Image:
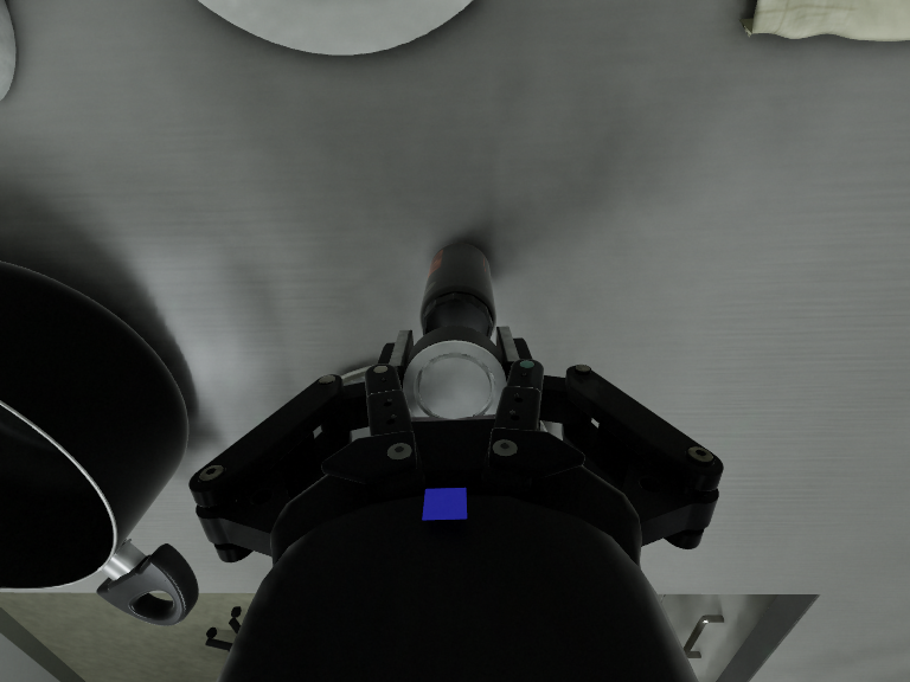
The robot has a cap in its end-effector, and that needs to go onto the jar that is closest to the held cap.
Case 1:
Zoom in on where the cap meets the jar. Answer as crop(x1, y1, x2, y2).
crop(350, 260, 560, 470)
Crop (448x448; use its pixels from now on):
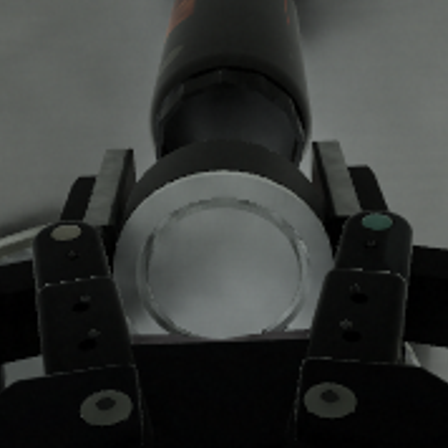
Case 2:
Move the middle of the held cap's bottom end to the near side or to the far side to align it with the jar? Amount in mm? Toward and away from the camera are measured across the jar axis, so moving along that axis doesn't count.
near side, 0.2 mm
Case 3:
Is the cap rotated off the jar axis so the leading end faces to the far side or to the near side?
far side
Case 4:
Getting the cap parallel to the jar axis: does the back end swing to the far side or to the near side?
far side
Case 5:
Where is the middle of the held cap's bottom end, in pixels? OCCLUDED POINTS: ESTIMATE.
[224, 233]
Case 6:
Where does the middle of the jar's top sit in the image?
[229, 149]
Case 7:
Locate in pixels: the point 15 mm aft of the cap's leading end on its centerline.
[223, 271]
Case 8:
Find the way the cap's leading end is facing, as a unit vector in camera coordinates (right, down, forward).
[0.01, -0.41, 0.91]
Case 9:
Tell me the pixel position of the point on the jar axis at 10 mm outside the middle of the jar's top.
[228, 171]
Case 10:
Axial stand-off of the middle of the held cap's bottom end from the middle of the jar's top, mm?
34.0 mm
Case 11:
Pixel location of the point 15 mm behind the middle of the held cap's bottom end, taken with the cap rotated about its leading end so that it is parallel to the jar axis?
[222, 279]
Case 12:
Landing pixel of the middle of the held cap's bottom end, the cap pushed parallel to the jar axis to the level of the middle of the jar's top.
[227, 150]
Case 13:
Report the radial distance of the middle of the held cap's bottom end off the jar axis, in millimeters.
0.5 mm
